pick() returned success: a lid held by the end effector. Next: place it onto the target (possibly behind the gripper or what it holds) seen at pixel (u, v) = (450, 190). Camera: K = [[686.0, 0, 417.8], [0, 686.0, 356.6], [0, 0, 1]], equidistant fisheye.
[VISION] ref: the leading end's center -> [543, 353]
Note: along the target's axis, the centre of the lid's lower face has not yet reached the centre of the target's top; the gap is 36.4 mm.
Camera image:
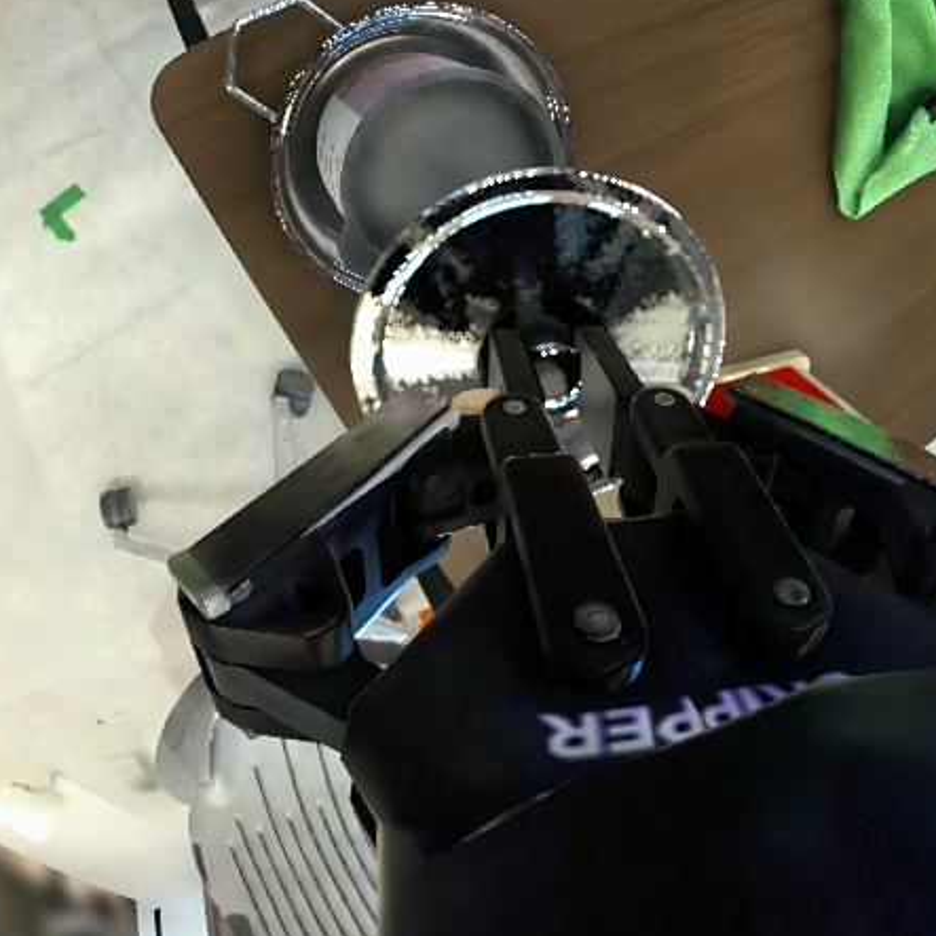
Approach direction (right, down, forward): [-0.25, -0.48, 0.84]
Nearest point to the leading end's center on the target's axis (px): [496, 232]
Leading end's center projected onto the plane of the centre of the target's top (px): [494, 296]
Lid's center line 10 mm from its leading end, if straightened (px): [559, 373]
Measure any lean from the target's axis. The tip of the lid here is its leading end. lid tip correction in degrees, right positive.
-14
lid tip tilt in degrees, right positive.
14
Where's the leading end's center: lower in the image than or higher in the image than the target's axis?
Lower
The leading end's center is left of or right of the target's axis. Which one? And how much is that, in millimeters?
Right, 14.7 mm
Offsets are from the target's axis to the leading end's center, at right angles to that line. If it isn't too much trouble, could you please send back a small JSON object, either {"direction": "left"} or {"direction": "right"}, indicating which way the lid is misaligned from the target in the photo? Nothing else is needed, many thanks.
{"direction": "right"}
